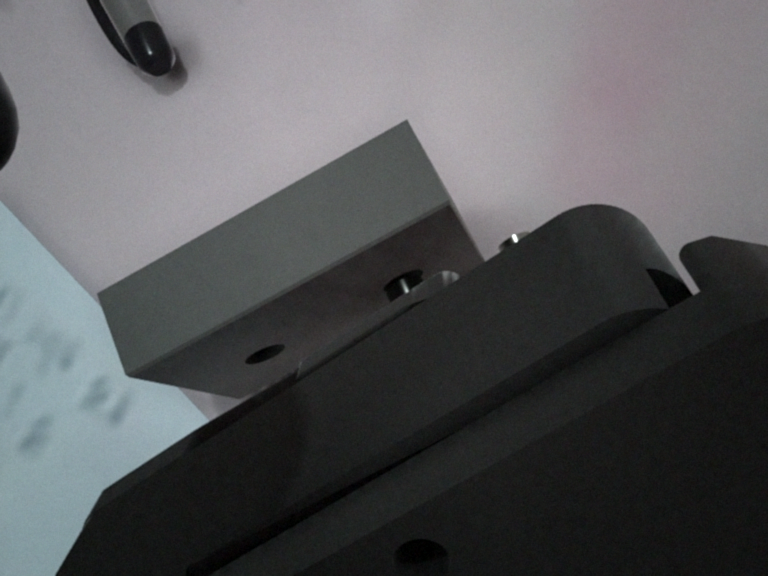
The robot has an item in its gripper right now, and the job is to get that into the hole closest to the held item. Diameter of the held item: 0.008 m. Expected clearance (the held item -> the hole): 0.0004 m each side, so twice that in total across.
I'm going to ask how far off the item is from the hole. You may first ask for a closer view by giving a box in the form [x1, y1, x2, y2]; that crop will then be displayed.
[350, 230, 450, 330]
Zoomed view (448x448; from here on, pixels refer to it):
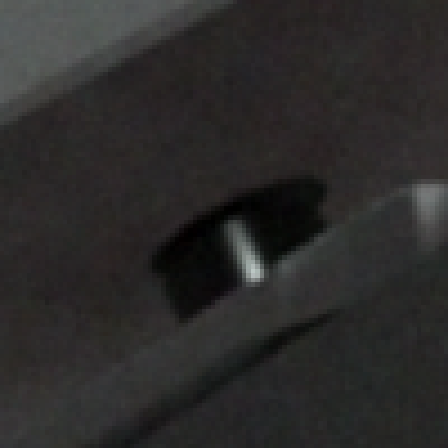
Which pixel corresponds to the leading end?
(241, 249)
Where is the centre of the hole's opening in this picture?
(239, 228)
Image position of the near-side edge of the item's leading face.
(225, 217)
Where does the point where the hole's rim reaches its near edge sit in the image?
(225, 200)
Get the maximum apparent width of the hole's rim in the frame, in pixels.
195
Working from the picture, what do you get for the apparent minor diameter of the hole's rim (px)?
59
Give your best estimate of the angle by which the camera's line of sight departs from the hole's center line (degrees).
72
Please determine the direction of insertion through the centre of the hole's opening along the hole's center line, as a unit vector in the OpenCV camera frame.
[-0.41, -0.86, 0.31]
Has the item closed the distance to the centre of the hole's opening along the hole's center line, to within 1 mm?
Yes
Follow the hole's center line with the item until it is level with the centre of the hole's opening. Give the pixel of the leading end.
(237, 240)
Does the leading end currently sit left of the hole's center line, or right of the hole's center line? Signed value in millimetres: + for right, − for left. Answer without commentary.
-0.3
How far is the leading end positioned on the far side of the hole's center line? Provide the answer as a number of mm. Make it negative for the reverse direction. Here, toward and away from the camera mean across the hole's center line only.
1.5
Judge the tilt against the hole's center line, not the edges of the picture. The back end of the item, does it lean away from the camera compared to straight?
No
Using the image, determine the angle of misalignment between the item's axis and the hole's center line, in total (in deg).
6
